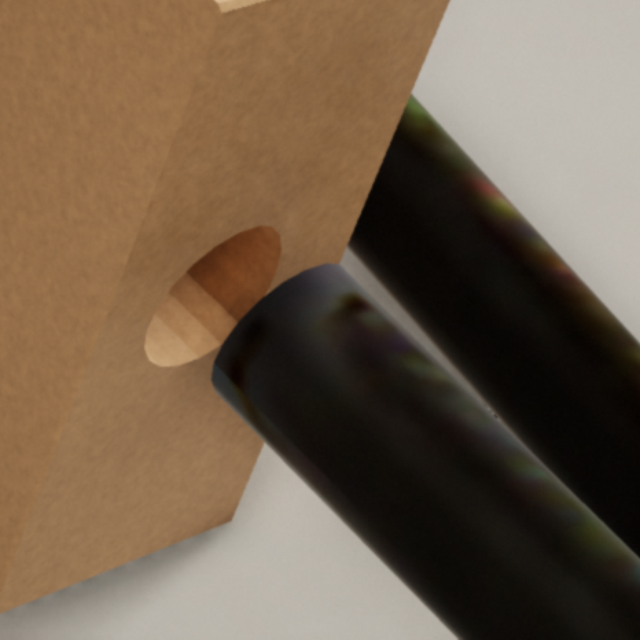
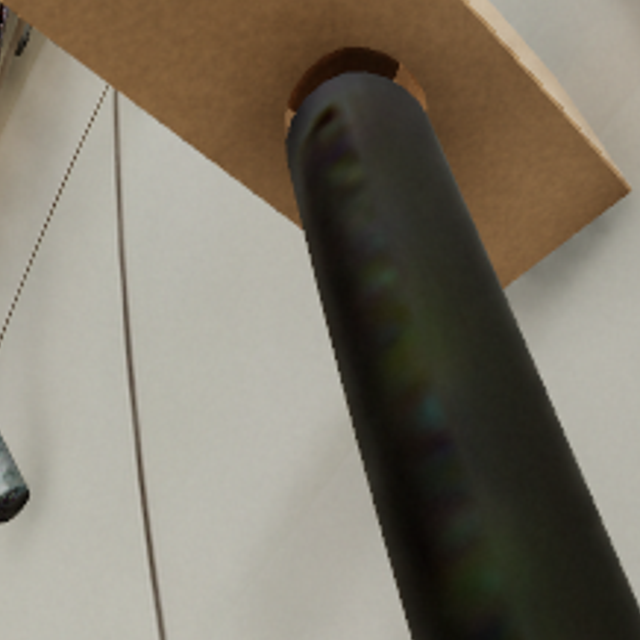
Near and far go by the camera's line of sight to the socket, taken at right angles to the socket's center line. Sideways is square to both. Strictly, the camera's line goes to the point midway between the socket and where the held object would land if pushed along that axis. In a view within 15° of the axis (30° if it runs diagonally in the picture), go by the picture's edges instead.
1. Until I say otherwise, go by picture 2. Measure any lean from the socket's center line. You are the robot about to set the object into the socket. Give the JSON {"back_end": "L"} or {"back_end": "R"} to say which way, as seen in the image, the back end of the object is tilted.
{"back_end": "L"}
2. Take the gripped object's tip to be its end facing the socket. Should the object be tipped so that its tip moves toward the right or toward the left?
Its tip should move toward the left.
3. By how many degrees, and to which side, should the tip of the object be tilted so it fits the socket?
2° to the left
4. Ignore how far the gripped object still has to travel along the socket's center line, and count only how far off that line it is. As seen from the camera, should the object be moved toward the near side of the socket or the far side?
far
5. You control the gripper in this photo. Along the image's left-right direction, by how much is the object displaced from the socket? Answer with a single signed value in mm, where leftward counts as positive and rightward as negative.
+0.9 mm
